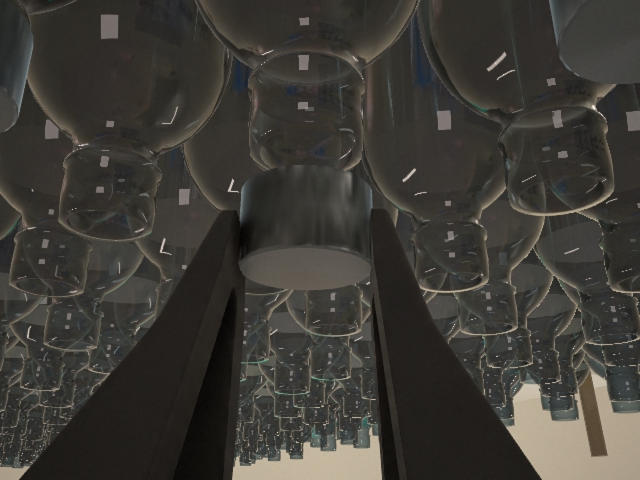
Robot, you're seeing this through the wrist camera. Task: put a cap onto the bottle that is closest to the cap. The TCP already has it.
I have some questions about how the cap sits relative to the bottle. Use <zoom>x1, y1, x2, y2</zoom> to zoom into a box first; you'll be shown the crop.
<zoom>180, 80, 410, 310</zoom>
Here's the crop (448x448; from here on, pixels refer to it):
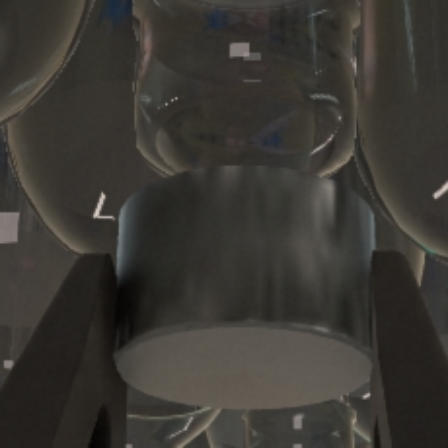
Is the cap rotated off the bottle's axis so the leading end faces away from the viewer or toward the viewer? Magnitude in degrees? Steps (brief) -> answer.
Leading end at x=247, y=225
10 mm back along its center line: x=246, y=310
If it were straight, that would be at x=246, y=309
The difference has a component of 0.5 px away from the viewer
At about 3.55 px/mm, that's 0.5 / 3.55 = 0.1 mm
Its rear end leans asin(0.1 / 10) = 1° that way, so its leading end points toward the viewer
Final answer: 1 deg toward
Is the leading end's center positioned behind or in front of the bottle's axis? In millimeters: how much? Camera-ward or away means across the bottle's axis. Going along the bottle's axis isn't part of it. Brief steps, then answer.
Leading end at x=247, y=225, bottle at x=245, y=145
Gap along the axis ≈ 9.1 mm
Pushed straight on, it lands at x=247, y=153
Its miss has a component of 8.0 px away from the viewer
Scale that way ≈ 4.46 px/mm
Offset = 8.0 / 4.46 = 1.8 mm
Final answer: 1.8 mm behind
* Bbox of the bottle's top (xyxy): [136, 85, 354, 196]
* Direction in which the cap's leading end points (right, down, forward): [0.00, -0.93, 0.37]
